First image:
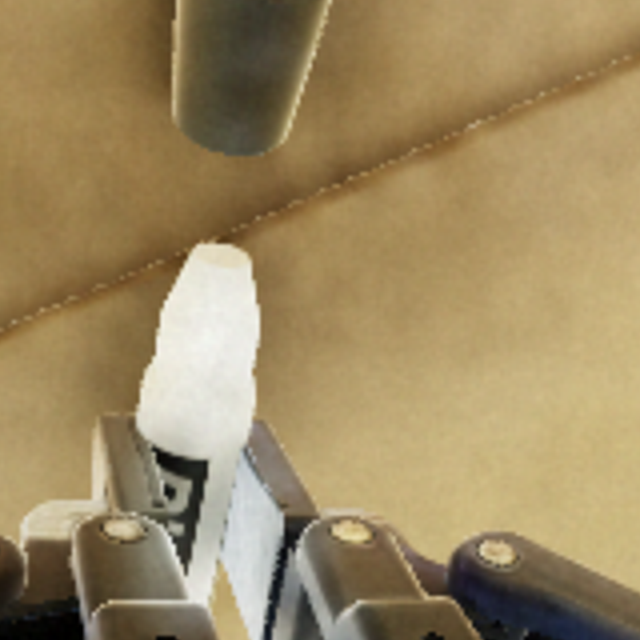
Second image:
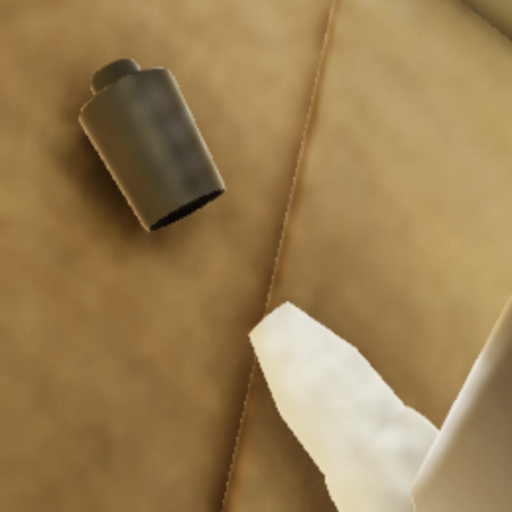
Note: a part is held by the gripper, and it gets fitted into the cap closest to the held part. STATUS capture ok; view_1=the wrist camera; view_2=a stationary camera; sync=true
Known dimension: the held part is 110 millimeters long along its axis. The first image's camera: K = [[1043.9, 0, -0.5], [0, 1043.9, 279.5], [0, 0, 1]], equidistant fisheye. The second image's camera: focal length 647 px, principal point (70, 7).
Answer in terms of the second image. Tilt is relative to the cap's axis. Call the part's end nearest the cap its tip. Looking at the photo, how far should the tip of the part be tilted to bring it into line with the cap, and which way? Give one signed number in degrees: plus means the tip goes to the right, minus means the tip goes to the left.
10°

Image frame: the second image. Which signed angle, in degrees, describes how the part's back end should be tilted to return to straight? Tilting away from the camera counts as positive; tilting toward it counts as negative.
+11°

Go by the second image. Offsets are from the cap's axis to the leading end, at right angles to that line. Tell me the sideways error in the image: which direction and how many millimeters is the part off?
Right, 3.3 mm
